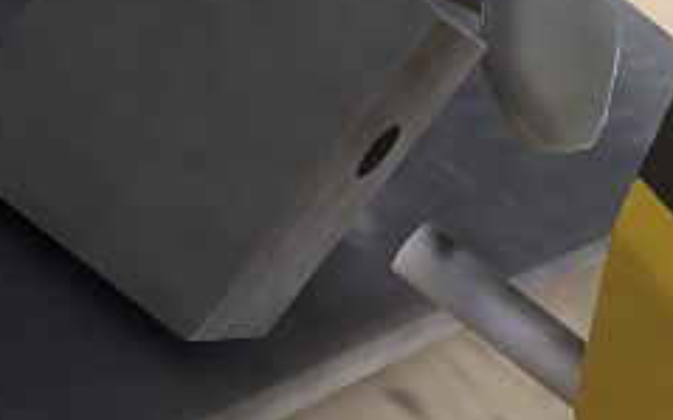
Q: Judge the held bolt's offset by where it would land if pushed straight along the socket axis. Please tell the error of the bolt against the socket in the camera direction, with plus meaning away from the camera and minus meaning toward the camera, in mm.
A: -6 mm

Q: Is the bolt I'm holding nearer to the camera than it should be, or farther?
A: It's nearer than it should be.

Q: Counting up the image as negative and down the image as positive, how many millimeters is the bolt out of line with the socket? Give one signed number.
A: +5 mm
